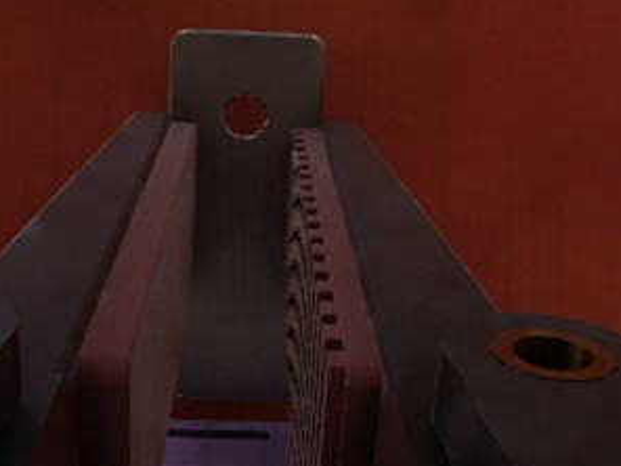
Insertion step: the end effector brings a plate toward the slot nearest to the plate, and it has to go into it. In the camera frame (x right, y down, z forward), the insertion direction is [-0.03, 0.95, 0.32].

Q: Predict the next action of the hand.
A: Swing the plate's tail end 6.1 degrees away from the viewer, pivoting on its leading end. Move the plate 5.1 mm to the left and 2.7 mm toward the viewer. Then guide it straight in.
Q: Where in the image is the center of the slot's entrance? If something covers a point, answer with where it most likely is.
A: [195, 433]
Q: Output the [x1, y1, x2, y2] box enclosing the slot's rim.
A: [120, 427, 269, 439]
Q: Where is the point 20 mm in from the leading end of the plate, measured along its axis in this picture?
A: [239, 257]
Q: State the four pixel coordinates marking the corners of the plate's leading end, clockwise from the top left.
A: [169, 393], [300, 400], [300, 405], [168, 398]
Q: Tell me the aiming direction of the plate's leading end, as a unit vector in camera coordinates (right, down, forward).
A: [-0.05, 0.91, 0.42]
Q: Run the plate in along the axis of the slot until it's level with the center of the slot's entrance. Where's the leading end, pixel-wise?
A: [233, 425]
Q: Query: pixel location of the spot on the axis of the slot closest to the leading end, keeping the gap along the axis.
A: [195, 407]
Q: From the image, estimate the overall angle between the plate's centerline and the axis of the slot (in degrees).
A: 6.1
